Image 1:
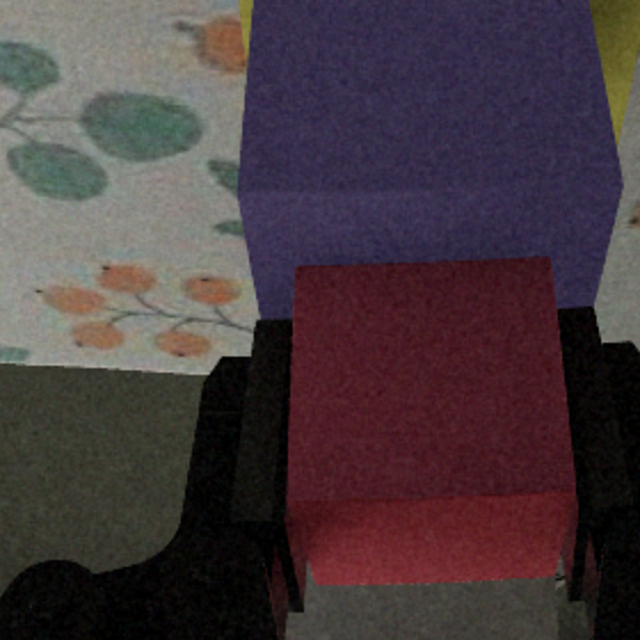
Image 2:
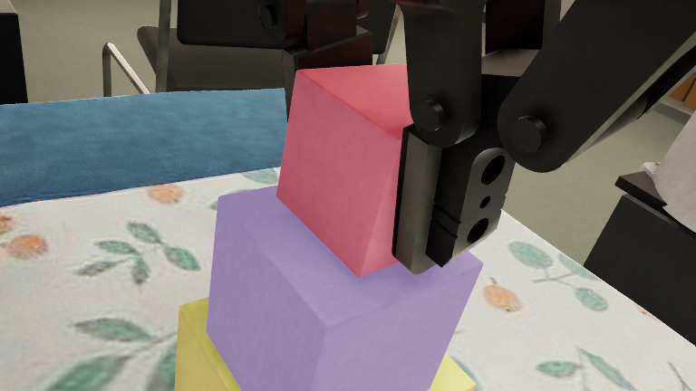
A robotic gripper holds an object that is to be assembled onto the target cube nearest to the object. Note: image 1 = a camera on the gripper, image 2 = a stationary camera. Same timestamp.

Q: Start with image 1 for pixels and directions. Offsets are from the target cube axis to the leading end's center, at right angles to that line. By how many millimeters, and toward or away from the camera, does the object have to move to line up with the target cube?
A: 4 mm toward the camera.

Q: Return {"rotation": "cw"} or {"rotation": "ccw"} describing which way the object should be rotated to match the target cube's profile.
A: {"rotation": "cw"}

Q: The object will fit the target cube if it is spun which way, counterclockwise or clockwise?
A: clockwise

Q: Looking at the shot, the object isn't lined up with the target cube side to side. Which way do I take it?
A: Right

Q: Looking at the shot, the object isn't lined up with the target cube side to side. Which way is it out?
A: Left
